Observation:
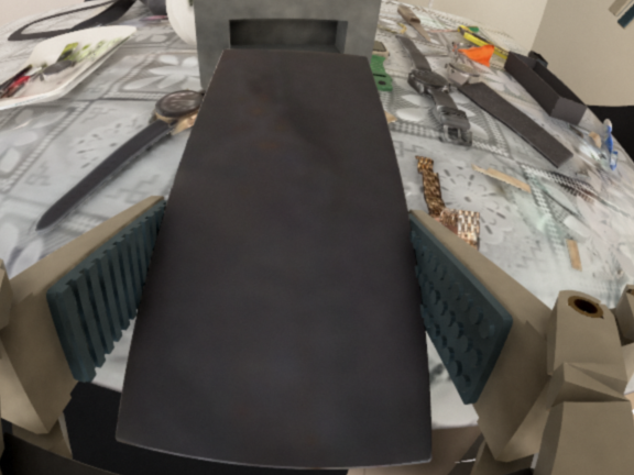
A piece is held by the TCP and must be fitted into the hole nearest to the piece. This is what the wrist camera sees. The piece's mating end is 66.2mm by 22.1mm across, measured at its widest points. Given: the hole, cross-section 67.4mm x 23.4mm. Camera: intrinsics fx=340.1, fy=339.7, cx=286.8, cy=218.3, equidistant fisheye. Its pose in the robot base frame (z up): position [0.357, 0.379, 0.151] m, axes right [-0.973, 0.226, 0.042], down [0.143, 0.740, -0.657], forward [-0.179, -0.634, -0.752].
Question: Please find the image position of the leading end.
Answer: (294, 70)

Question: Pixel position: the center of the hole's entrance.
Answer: (288, 37)

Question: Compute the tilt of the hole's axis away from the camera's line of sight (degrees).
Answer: 20°

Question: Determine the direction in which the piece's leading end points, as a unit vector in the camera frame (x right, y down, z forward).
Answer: [0.05, -0.82, 0.57]

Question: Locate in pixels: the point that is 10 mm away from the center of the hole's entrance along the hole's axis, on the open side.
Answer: (291, 43)

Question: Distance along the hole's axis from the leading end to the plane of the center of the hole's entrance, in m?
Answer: 0.041 m

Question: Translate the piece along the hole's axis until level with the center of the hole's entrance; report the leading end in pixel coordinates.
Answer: (284, 42)

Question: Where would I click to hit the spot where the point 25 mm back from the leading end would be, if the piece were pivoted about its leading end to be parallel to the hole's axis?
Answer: (303, 94)

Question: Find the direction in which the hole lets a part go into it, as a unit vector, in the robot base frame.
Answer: [-0.10, -0.99, 0.00]

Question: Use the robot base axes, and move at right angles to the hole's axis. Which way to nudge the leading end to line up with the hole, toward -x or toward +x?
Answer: -x

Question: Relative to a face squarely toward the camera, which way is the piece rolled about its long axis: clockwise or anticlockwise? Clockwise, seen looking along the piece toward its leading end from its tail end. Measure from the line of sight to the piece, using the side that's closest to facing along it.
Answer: Anticlockwise

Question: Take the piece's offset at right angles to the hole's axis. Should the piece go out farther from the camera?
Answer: No

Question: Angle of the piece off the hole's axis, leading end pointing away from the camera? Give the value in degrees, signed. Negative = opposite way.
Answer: -2

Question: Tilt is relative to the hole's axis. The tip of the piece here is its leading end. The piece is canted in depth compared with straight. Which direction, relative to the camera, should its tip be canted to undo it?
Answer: Away from the camera

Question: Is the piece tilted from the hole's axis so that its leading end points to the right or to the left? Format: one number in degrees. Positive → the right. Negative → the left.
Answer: 12

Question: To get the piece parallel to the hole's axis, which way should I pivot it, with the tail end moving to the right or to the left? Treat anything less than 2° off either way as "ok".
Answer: Right

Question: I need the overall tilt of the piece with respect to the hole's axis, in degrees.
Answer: 12°

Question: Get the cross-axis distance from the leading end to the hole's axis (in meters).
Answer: 0.004 m
